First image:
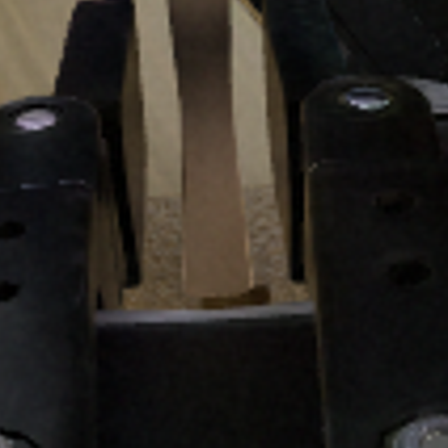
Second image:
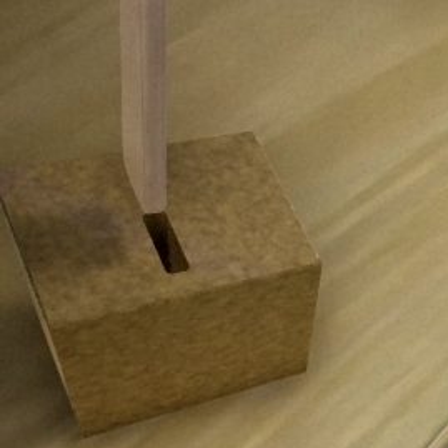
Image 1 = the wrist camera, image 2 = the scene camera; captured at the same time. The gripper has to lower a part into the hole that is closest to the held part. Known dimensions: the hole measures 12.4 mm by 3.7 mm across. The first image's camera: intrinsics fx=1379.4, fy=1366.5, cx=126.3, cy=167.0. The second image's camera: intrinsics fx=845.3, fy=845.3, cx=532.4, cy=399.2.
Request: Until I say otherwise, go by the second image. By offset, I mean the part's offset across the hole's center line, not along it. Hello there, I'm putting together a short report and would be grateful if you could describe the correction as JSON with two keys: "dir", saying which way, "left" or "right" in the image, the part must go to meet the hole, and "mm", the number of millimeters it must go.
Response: {"dir": "right", "mm": 2.3}

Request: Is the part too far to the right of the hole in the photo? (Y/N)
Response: N

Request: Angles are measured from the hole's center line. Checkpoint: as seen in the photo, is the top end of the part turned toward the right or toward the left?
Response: right

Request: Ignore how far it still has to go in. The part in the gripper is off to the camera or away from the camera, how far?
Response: Away from the camera, 2.4 mm.

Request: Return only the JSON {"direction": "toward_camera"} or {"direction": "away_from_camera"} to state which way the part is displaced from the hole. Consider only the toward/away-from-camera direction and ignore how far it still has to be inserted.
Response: {"direction": "away_from_camera"}
